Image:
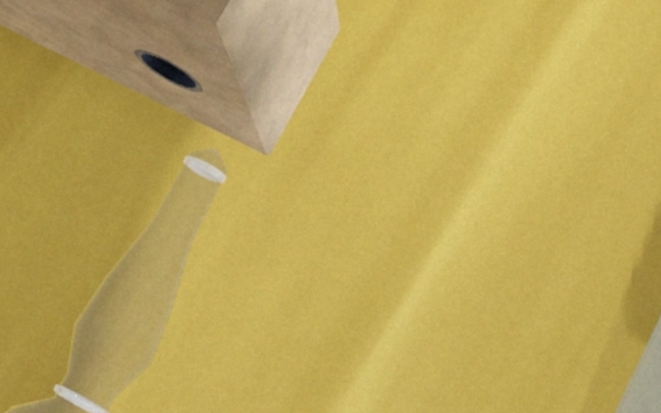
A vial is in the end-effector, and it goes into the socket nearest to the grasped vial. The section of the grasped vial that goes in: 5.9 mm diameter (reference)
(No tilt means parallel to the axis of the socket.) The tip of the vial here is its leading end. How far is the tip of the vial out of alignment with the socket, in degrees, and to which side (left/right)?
1.8 degrees, left
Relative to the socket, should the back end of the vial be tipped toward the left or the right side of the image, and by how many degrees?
Toward the left side, 1.8 degrees
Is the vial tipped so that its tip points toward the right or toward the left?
Its tip points toward the left.
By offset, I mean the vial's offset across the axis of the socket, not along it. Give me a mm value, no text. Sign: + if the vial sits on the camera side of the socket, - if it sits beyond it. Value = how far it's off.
-2.8
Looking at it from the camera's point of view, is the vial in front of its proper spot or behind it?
behind
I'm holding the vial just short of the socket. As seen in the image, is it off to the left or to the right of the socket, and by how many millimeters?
To the right, 9.0 mm
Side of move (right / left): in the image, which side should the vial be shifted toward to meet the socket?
Left
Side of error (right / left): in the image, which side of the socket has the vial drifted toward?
Right
